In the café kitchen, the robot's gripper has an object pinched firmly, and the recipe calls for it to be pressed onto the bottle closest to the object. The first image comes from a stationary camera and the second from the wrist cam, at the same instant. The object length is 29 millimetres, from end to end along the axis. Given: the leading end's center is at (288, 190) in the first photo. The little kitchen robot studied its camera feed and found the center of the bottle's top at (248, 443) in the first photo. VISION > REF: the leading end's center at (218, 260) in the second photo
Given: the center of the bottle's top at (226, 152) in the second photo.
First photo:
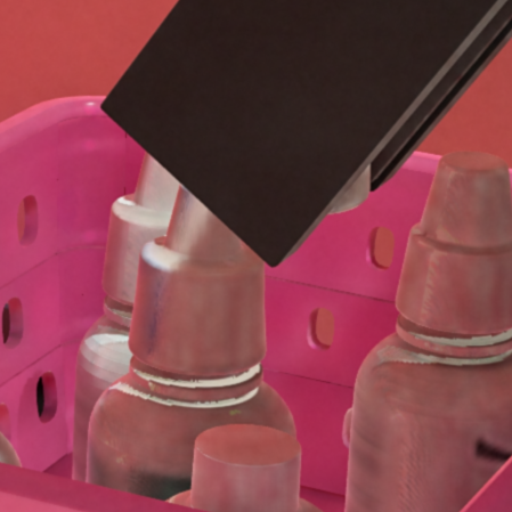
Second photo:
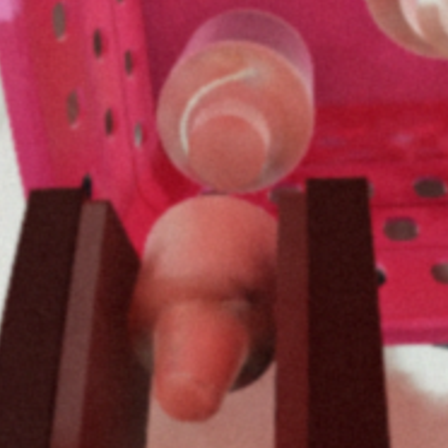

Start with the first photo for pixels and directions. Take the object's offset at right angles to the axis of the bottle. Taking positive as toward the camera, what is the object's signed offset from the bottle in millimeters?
-0.9 mm
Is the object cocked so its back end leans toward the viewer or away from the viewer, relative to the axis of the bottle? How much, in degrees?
toward, 1.2 degrees
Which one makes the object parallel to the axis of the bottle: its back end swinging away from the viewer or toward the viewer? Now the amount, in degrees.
away, 1.2 degrees
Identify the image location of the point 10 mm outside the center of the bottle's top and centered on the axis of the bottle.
(253, 370)
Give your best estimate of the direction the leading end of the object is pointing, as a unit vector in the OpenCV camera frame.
[-0.07, 0.93, 0.37]
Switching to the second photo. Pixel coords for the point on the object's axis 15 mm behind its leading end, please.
(204, 324)
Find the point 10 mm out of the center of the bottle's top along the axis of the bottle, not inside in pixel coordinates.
(220, 175)
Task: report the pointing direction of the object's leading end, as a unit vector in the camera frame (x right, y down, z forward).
[0.08, -0.46, 0.88]
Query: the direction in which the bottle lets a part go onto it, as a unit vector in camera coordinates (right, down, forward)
[0.06, -0.45, 0.89]
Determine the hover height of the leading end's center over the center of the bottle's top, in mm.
33.8 mm
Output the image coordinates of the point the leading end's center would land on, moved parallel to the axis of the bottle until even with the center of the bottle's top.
(238, 164)
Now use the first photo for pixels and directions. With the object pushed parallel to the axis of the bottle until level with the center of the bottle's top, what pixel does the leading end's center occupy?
(270, 442)
